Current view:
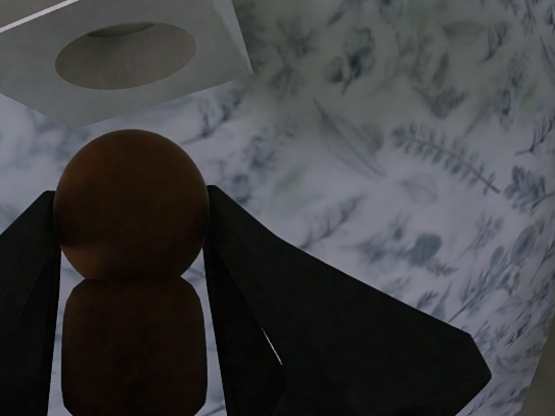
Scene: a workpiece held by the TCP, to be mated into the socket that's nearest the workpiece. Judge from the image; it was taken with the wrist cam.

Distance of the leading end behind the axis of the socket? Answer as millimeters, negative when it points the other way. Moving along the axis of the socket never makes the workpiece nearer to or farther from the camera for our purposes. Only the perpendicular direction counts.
1

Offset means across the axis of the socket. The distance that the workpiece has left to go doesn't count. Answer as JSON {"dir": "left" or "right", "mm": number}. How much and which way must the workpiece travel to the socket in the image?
{"dir": "right", "mm": 2}

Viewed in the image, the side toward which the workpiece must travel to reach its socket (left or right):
Right

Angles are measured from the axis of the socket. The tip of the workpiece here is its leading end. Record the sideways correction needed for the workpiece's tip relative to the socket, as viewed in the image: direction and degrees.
Left, 7°

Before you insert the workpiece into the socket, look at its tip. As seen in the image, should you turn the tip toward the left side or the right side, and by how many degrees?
The left side, 7 degrees

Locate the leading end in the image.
(129, 131)

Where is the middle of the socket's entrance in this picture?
(126, 60)

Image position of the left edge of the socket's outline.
(56, 71)

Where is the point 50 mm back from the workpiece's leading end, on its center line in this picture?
(134, 341)

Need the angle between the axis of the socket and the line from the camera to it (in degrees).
63 degrees

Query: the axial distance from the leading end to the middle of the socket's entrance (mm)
19 mm

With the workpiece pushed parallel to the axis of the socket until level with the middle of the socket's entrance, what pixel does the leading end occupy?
(118, 63)

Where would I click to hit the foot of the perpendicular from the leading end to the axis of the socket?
(137, 128)
